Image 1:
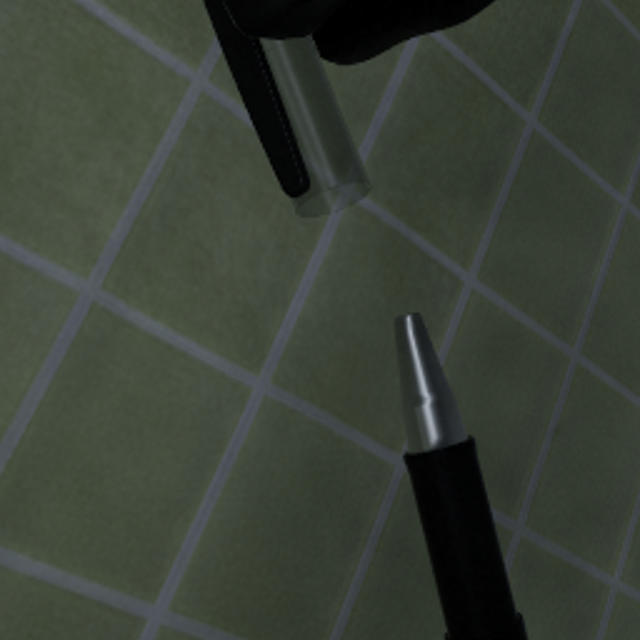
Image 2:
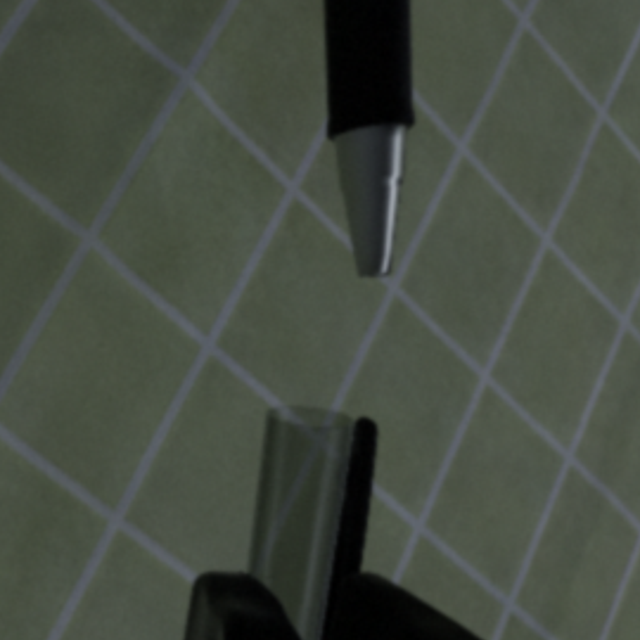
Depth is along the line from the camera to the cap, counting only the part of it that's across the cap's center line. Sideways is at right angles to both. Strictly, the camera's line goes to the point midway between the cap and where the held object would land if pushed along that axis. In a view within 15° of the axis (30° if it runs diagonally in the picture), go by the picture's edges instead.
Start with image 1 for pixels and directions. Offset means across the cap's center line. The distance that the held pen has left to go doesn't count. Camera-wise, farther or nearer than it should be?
Nearer
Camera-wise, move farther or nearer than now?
Farther
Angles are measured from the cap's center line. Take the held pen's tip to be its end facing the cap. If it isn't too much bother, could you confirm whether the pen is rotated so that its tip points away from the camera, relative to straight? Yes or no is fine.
No
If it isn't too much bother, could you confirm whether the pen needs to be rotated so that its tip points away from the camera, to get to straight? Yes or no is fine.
Yes
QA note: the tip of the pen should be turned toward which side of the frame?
Left
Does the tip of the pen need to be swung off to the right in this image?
No.
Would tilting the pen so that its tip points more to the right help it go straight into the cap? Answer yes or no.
no
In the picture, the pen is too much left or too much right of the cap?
Too much right
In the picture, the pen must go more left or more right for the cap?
More left
